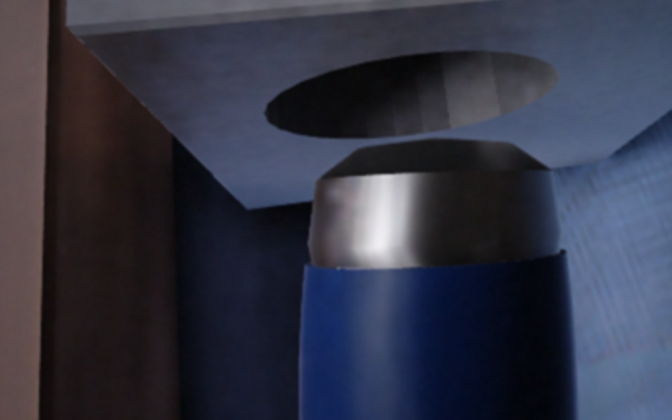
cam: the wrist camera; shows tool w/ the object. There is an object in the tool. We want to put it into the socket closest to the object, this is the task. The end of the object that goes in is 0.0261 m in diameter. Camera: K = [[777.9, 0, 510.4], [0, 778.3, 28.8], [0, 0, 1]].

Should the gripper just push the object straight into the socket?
Not yet. Swing the object's rear end 6 degrees right and 8 degrees toward the camera, pivoting on its leading end. Then guide it straight in.
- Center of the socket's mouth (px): [416, 101]
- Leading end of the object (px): [435, 137]
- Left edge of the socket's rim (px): [267, 121]
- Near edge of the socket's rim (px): [408, 54]
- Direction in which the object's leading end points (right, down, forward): [-0.04, -0.98, 0.21]
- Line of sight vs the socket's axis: 75 degrees
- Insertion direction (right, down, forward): [-0.16, -0.93, 0.34]
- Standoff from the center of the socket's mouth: 5 mm
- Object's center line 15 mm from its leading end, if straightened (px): [455, 286]
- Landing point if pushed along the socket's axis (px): [430, 95]
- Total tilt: 10 degrees
